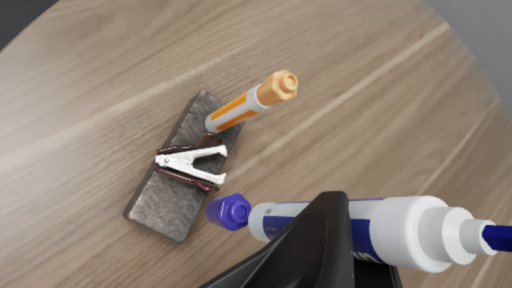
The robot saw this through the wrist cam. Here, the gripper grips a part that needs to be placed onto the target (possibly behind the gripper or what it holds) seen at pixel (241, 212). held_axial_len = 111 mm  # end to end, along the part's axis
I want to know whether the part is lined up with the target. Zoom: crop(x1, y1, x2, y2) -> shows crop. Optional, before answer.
crop(200, 178, 310, 288)
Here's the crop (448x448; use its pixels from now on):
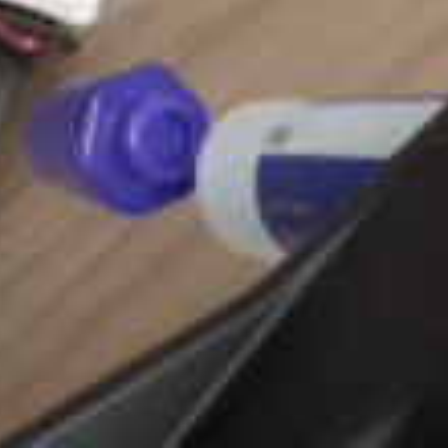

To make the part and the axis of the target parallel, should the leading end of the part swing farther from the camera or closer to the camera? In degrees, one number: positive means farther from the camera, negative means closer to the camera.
-5

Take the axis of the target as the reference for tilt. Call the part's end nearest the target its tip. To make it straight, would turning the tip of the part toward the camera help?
Yes

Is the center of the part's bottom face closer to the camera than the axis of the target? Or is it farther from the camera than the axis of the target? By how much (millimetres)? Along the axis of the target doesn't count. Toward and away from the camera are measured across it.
6 mm farther

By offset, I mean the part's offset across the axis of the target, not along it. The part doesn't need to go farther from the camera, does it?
No, it doesn't.

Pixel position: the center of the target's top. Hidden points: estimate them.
(168, 138)

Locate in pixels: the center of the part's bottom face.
(263, 177)

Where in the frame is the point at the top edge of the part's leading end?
(266, 101)

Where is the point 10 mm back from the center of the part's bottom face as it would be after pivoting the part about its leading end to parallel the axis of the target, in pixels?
(309, 180)
